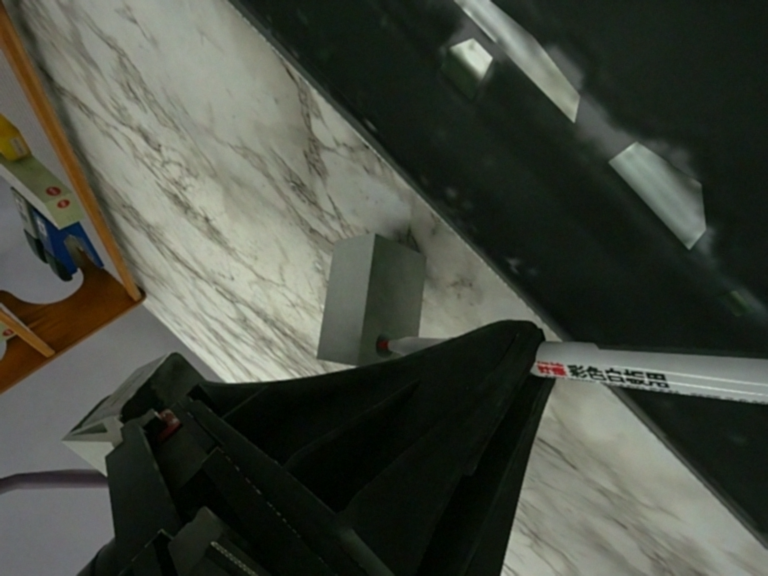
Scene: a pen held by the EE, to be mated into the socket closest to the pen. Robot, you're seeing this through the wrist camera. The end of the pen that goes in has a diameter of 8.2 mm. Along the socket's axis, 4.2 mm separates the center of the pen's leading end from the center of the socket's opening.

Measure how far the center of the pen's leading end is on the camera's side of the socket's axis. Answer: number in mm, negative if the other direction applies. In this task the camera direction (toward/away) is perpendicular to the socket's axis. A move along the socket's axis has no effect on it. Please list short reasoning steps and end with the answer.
Leading end at (379, 344), socket at (385, 345)
Gap along the axis ≈ 4.2 mm
Pushed straight in, it lands at (372, 343)
Its miss has a component of 12.3 px nearer to the camera
Scale that way ≈ 1.53 px/mm
Offset = 12.3 / 1.53 = 8.0 mm
Final answer: 8.0
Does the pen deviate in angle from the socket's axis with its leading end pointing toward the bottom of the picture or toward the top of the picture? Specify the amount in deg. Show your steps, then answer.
Leading end at (379, 344)
50 mm back along its center line: (484, 353)
If it were straight, that would be at (483, 356)
The difference has a component of 2.7 px toward the top of the picture
At about 2.98 px/mm, that's 2.7 / 2.98 = 0.9 mm
Its tail end leans asin(0.9 / 50) = 1° that way, so its leading end points toward the bottom of the picture
Final answer: 1 degree down
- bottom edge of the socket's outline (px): (383, 358)
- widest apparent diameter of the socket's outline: 27 px
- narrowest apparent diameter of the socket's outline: 18 px
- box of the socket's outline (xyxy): [375, 331, 394, 358]
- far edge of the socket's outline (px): (394, 346)
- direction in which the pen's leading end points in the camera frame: [-0.72, 0.05, 0.69]
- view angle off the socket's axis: 47 degrees
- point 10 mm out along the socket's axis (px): (401, 346)
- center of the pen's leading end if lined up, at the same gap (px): (391, 345)
